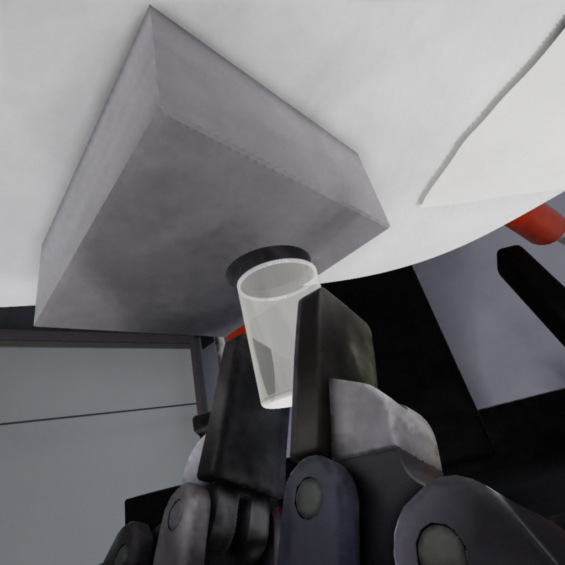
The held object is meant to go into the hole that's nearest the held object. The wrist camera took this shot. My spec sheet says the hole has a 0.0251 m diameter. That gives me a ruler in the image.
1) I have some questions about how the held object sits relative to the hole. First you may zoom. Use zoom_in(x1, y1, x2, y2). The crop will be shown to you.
zoom_in(180, 200, 370, 390)
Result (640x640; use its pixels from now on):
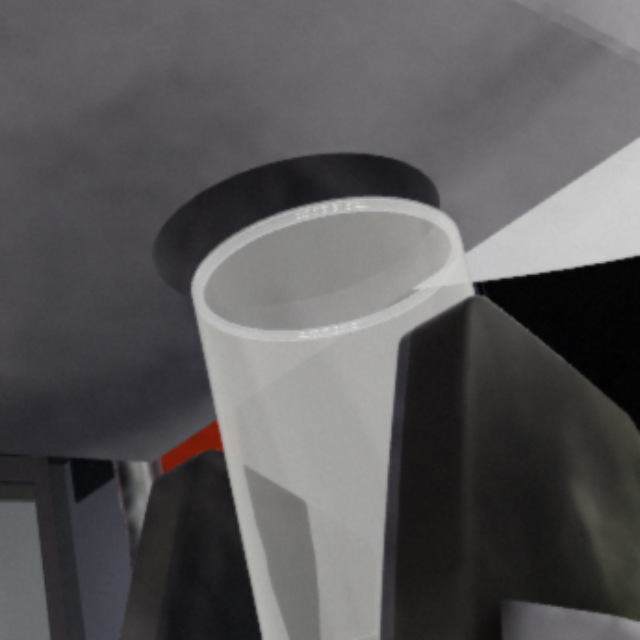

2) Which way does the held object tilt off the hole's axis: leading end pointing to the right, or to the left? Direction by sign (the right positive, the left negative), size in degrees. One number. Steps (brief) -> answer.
Leading end at [327, 271]
20 mm back along its center line: [377, 487]
If it were straight, that would be at [381, 487]
The difference has a component of 3.9 px to the left
At about 12.45 px/mm, that's 3.9 / 12.45 = 0.3 mm
Its back end leans asin(0.3 / 20) = 1° that way, so its leading end points to the right
Answer: 1

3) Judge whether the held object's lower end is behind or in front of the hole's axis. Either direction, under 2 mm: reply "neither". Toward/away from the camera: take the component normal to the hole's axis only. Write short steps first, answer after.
Leading end at [327, 271], hole at [298, 237]
Gap along the axis ≈ 2.1 mm
Pushed straight in, it lands at [322, 250]
Its miss has a component of 18.3 px away from the viewer
Scale that way ≈ 5.37 px/mm
Offset = 18.3 / 5.37 = 3.4 mm
Answer: behind

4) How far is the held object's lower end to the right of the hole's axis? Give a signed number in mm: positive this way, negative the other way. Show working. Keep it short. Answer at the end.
Leading end at [327, 271], hole at [298, 237]
Gap along the axis ≈ 2.1 mm
Pushed straight in, it lands at [322, 250]
Its miss has a component of 20.0 px to the right
Scale that way ≈ 11.43 px/mm
Offset = 20.0 / 11.43 = 1.7 mm
Answer: 1.7

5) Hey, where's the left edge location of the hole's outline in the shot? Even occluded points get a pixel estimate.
[156, 271]

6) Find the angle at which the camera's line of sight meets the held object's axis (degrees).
63

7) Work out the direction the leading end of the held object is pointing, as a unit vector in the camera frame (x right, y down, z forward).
[-0.21, -0.87, 0.45]

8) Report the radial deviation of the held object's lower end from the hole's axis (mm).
3.8
